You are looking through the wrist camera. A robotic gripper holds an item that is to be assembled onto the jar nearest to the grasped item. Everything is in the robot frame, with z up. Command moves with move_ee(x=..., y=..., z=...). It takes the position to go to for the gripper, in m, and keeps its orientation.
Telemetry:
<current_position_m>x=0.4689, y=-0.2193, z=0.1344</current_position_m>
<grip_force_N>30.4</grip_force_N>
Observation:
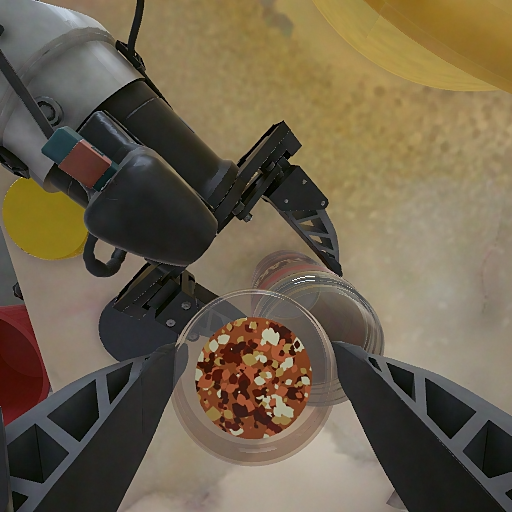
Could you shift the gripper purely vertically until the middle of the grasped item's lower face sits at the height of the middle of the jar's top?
move_ee(x=0.4689, y=-0.2193, z=0.1263)
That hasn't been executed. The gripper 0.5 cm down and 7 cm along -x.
move_ee(x=0.3989, y=-0.2193, z=0.1294)
